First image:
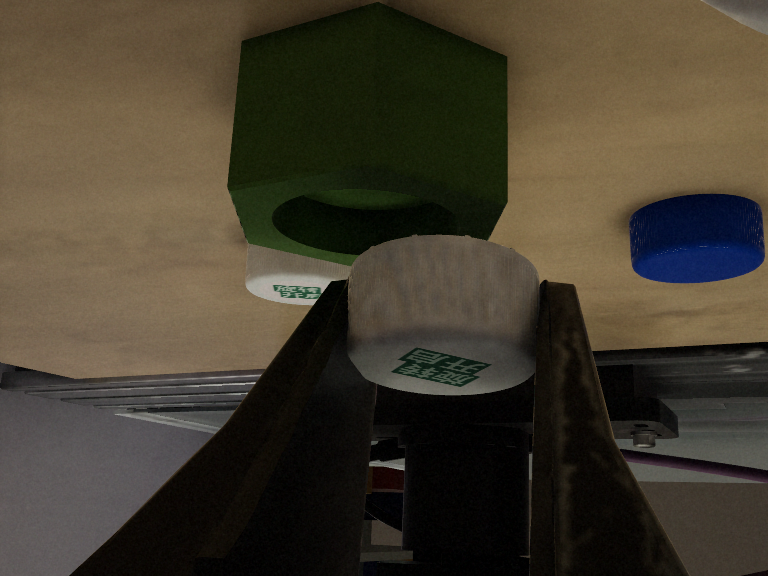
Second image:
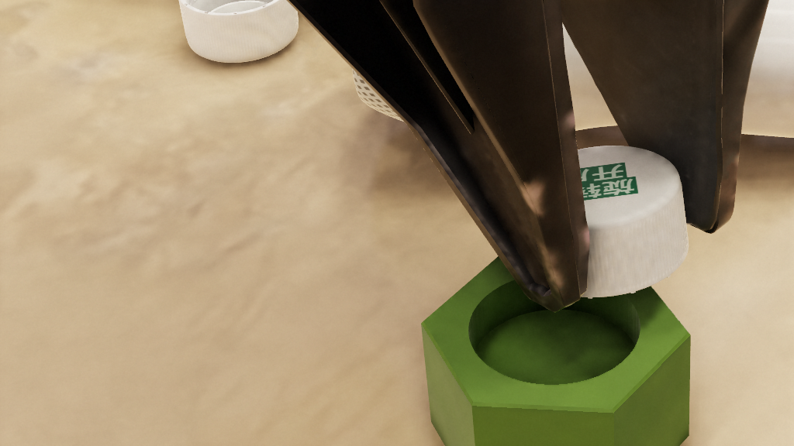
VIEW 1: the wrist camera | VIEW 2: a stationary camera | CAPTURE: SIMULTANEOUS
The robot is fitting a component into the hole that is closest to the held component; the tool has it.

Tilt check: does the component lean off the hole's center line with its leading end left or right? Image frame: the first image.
right
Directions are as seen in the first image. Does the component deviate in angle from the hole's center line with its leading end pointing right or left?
right
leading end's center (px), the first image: (443, 278)
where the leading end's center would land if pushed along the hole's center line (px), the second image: (607, 294)
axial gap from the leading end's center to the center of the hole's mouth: 10 mm
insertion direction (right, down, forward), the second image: [0.09, 0.79, 0.60]
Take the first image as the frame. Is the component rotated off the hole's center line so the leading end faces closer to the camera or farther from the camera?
farther
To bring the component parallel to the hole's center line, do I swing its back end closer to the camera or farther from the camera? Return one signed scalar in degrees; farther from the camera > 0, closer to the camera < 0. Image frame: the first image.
9
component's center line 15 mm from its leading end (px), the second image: (596, 183)
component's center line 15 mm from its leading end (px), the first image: (440, 366)
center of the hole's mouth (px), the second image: (553, 326)
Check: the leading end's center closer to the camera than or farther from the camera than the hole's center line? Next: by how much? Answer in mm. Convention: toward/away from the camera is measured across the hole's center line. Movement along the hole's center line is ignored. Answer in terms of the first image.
closer, 3 mm
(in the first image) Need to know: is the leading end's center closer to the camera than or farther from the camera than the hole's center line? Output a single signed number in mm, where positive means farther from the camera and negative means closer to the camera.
-3
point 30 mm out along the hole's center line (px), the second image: (548, 195)
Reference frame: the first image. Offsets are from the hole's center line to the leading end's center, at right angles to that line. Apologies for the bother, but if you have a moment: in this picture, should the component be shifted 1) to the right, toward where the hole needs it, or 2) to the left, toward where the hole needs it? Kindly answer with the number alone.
2
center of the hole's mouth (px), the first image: (366, 226)
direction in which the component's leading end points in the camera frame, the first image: [0.07, -0.91, 0.42]
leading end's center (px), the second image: (606, 254)
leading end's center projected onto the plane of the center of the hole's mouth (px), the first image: (444, 221)
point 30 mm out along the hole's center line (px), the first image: (357, 404)
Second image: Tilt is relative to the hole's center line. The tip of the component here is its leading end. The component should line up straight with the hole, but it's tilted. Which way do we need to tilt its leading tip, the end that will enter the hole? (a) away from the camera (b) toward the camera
a
